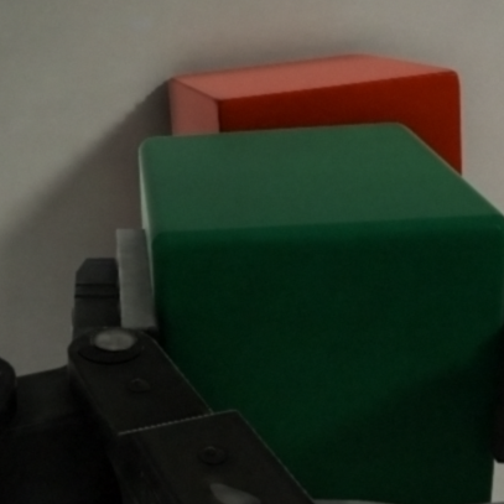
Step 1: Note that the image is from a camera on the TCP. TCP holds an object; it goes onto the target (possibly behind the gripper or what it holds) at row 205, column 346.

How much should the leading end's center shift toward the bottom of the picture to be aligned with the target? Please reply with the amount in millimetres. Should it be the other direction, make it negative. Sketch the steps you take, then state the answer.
Leading end at (270, 252), target at (346, 205)
Gap along the axis ≈ 6.0 mm
Pushed straight on, it lands at (261, 243)
Its miss has a component of 36.7 px toward the bottom of the picture
Scale that way ≈ 4.84 px/mm
Offset = 36.7 / 4.84 = 7.6 mm
So: -7.6
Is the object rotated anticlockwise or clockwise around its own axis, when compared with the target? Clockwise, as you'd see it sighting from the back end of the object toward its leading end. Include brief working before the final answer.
Across its leading end, its midline runs from (144, 258) to (399, 245)
Matched to the target, that would run from (144, 262) to (399, 242)
So it's rolled about 2° clockwise
So: clockwise
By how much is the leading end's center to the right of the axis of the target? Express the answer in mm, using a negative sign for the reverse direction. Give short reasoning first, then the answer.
Leading end at (270, 252), target at (346, 205)
Gap along the axis ≈ 6.0 mm
Pushed straight on, it lands at (261, 243)
Its miss has a component of 82.7 px to the left
Scale that way ≈ 4.87 px/mm
Offset = 82.7 / 4.87 = 17.0 mm
So: -17.0
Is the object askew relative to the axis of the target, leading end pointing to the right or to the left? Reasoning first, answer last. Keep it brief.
Leading end at (270, 252)
50 mm back along its center line: (327, 391)
If it were straight, that would be at (376, 351)
The difference has a component of 43.8 px to the left
At about 6.78 px/mm, that's 43.8 / 6.78 = 6.5 mm
Its back end leans asin(6.5 / 50) = 7° that way, so its leading end points to the right
So: right
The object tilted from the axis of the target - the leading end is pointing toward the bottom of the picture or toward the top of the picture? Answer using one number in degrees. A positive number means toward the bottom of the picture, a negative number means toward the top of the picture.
-7
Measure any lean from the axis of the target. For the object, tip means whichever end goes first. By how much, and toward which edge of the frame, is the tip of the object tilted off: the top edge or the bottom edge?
7° toward the top edge
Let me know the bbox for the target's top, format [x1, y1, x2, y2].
[216, 69, 467, 335]
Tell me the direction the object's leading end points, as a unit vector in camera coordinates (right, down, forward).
[0.05, -0.31, 0.95]
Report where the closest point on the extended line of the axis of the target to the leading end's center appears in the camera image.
(358, 212)
